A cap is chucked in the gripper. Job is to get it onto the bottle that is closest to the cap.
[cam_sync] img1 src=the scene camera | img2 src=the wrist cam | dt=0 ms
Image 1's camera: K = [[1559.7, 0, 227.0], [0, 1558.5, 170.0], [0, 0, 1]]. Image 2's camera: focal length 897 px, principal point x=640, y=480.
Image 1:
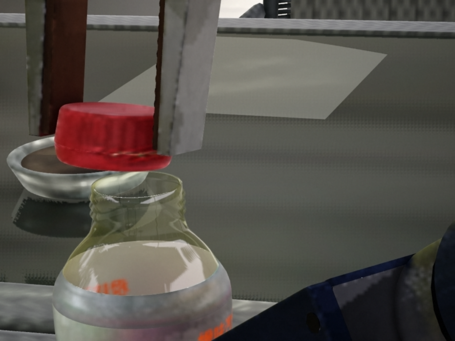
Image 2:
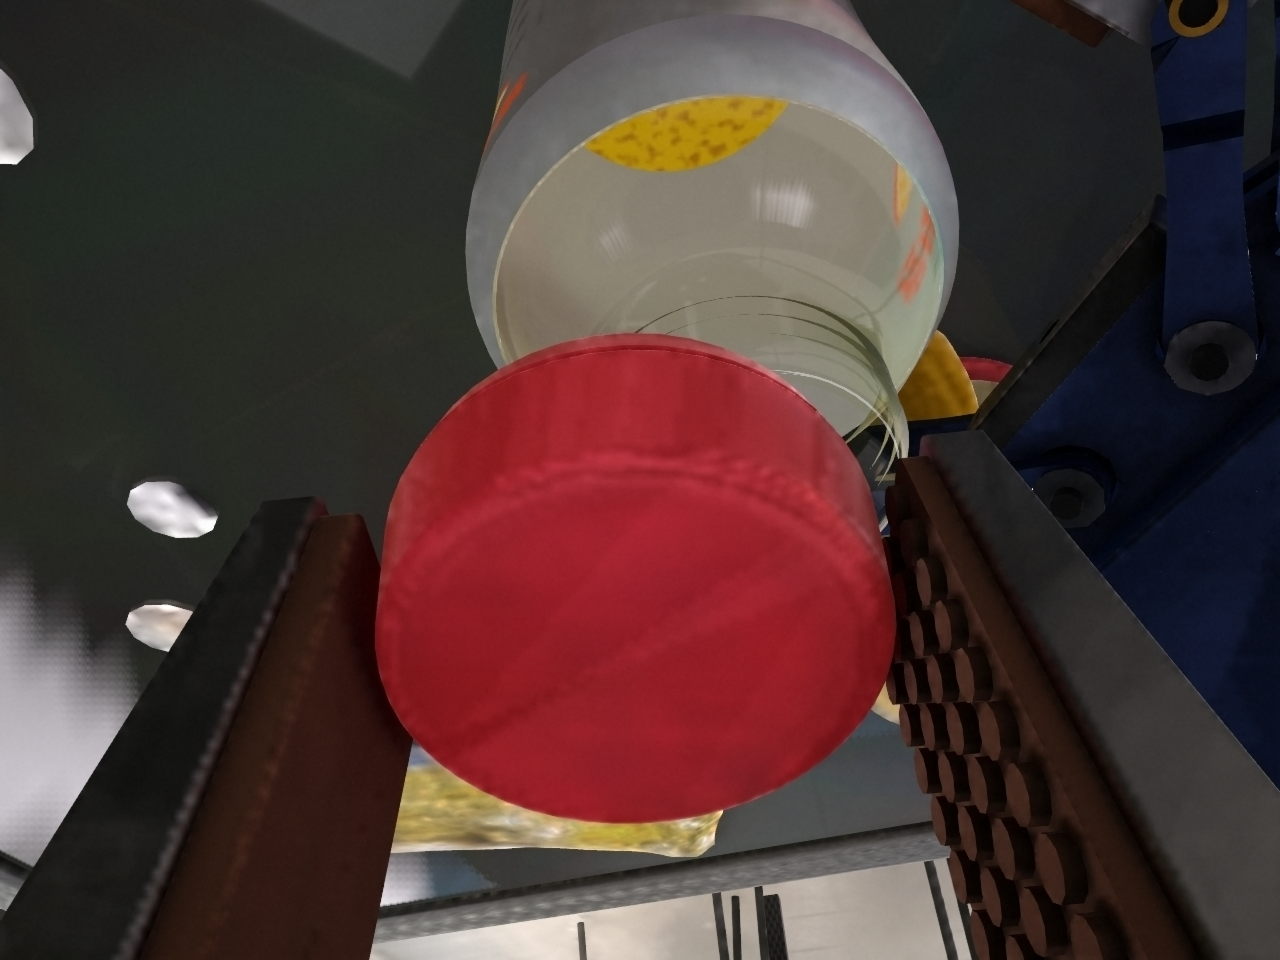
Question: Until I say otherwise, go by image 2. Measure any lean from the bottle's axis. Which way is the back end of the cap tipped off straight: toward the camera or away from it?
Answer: The back end is tipped toward the camera.
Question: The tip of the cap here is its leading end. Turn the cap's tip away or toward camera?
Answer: toward
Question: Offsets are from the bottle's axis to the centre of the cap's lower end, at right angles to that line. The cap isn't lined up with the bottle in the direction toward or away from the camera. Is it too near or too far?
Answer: Too near
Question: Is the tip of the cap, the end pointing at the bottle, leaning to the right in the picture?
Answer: No
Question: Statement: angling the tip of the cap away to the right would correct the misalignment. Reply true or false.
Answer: true
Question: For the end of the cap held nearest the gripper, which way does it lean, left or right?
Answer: right
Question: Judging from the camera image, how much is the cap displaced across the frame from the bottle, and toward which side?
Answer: 11 mm toward the left
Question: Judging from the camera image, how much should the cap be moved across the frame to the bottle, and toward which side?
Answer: 11 mm toward the right
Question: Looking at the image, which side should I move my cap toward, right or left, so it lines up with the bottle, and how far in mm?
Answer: Right, 11 mm
